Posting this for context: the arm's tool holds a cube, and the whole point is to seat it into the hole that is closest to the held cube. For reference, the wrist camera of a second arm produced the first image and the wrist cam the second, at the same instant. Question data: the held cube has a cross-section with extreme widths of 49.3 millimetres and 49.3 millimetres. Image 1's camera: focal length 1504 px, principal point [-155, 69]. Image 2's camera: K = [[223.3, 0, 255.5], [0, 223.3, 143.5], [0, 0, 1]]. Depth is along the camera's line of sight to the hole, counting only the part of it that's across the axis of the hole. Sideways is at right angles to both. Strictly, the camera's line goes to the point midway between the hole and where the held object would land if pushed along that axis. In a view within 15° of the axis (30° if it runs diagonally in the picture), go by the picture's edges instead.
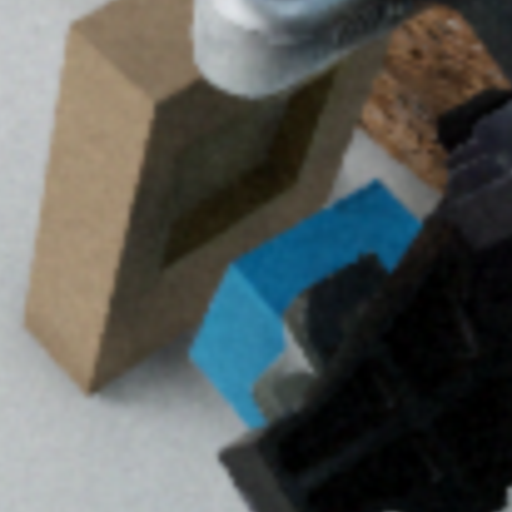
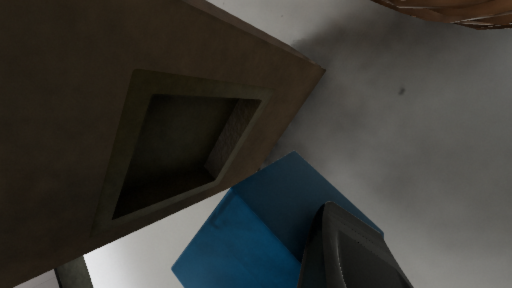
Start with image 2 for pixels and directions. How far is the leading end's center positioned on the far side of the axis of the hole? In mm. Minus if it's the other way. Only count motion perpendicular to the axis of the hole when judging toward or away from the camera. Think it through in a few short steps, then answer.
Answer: Image 2: leading end at [238, 203], hole at [195, 153]
Image 1: leading end at [279, 267], hole at [246, 171]
Let g be the gap along the axis, d the offset away from image 2's camera, and s the offset to the right in image 2
s ≈ -0.6 mm
In image 2 it looks 27.0 mm out along the axis: 0.87 g + 0.49 d = 27.0
In image 1 it looks 12.7 mm across the axis (down is positive): 0.98 d - 0.22 s = 12.7
Solving: g = 23.8 mm, d = 12.8 mm
So: +12.8

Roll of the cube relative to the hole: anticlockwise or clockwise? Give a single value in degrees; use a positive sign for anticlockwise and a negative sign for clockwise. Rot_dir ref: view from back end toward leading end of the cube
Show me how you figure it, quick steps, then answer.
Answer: Across its leading end, its midline runs from [212, 234] to [270, 163]
Matched to the hole, that would run from [212, 234] to [270, 163]
So it's rolled about 0°
So: 0

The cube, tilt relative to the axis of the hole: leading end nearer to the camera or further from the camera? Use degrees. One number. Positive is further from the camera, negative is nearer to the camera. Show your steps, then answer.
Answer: If it were straight, the cube would be seen about 77° from end-on
It's seen about 82° from end-on
Its back end leans 82 - 77 = 5° further from the camera, so its leading end points nearer to the camera
So: -5
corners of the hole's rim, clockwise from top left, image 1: [190, 156], [339, 63], [295, 184], [158, 274]
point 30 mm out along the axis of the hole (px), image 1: [329, 247]
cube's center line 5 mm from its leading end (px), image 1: [292, 282]
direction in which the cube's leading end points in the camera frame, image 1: [-0.52, -0.69, 0.50]
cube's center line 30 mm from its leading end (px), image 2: [290, 261]
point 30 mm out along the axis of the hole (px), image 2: [245, 208]
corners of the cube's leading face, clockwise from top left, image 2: [230, 186], [294, 149], [241, 211], [169, 269]
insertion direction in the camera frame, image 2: [-0.68, -0.64, 0.35]
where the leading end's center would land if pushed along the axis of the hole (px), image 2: [203, 164]
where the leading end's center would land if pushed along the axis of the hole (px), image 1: [215, 207]

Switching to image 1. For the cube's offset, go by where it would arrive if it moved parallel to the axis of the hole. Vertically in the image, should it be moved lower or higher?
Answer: Higher

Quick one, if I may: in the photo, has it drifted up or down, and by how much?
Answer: Down, 12.6 mm
